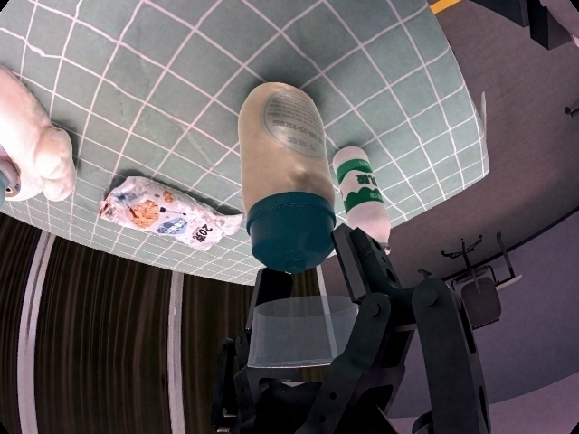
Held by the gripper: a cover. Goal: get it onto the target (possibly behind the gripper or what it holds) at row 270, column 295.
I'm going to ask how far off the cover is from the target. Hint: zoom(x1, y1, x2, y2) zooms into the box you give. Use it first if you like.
zoom(250, 220, 400, 370)
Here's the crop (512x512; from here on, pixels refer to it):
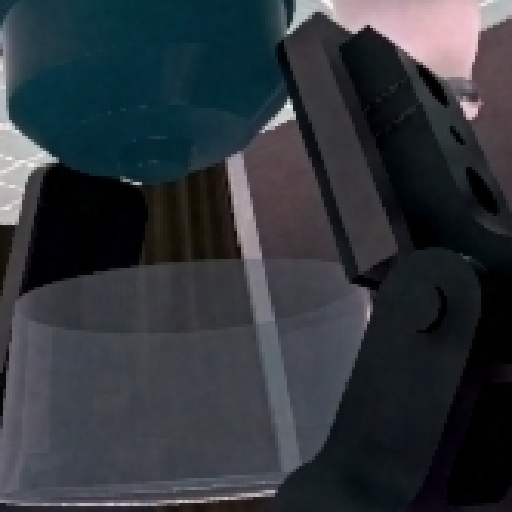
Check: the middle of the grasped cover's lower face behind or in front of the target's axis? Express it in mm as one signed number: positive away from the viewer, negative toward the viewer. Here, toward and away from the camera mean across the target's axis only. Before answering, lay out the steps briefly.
Leading end at [190, 303], target at [157, 173]
Gap along the axis ≈ 19.6 mm
Pushed straight on, it lands at [176, 170]
Its miss has a component of 0.5 px toward the viewer
Scale that way ≈ 2.22 px/mm
Offset = 0.5 / 2.22 = 0.2 mm
Final answer: -0.2
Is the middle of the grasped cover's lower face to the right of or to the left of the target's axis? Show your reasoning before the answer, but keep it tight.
Leading end at [190, 303], target at [157, 173]
Gap along the axis ≈ 19.6 mm
Pushed straight on, it lands at [176, 170]
Its miss has a component of 18.5 px to the right
Scale that way ≈ 6.93 px/mm
Offset = 18.5 / 6.93 = 2.7 mm
Final answer: Right
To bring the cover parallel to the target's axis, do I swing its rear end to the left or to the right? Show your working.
Leading end at [190, 303]
20 mm back along its center line: [201, 446]
If it were straight, that would be at [206, 446]
The difference has a component of 5.3 px to the left
At about 7.67 px/mm, that's 5.3 / 7.67 = 0.7 mm
Its rear end leans asin(0.7 / 20) = 2° that way, so its leading end points to the right
Final answer: Right
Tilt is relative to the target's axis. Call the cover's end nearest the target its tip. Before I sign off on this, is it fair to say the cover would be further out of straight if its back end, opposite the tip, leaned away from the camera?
No
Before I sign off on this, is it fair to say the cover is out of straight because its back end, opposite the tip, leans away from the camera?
No
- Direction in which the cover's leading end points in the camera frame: [-0.05, -0.84, 0.55]
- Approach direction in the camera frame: [-0.09, -0.85, 0.52]
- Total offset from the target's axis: 2.7 mm
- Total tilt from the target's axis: 3°
